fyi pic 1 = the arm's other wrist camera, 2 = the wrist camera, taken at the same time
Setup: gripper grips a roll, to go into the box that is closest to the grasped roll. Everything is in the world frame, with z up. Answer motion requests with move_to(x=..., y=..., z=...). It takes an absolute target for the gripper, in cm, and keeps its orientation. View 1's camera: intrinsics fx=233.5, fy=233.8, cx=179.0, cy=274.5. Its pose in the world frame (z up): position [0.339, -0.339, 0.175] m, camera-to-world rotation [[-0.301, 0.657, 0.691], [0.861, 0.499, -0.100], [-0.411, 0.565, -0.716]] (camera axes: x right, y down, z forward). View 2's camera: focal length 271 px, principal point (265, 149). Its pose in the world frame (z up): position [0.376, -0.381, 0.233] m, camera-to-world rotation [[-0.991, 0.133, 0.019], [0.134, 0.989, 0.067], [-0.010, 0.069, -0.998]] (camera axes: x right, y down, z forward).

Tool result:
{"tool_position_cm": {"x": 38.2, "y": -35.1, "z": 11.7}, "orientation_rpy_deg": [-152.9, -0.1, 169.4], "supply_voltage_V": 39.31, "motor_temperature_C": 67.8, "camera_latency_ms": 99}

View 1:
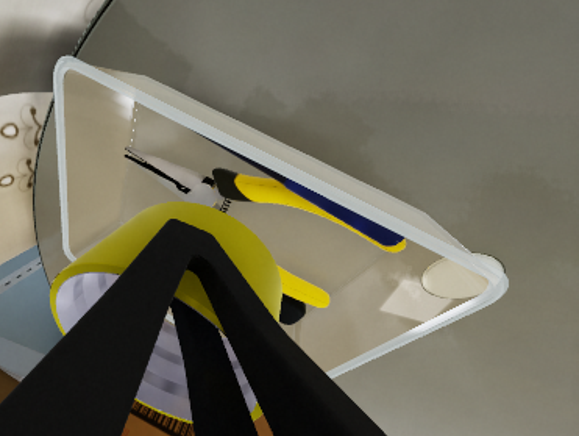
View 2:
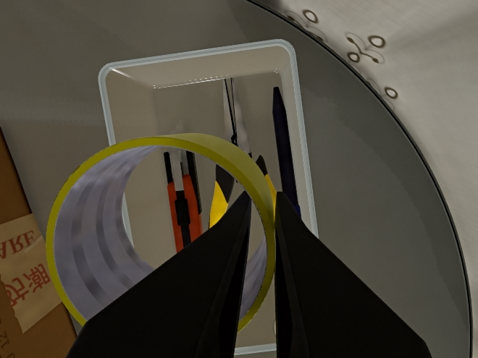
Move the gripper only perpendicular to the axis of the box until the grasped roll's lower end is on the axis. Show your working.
Now at {"x": 38.2, "y": -35.1, "z": 11.7}
Move by {"x": -1.1, "y": 0.1, "z": 0.0}
x: 38.2 - 1.1 = 37.1
y: -35.1 + 0.1 = -35.0
z: 11.7 + 0.0 = 11.7
So: move_to(x=37.1, y=-35.0, z=11.7)
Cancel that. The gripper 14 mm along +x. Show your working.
Now at {"x": 38.2, "y": -35.1, "z": 11.7}
Move by {"x": 1.4, "y": 0.0, "z": 0.0}
x: 38.2 + 1.4 = 39.6
y: -35.1 + 0.0 = -35.1
z: 11.7 + 0.0 = 11.7
So: move_to(x=39.6, y=-35.1, z=11.7)
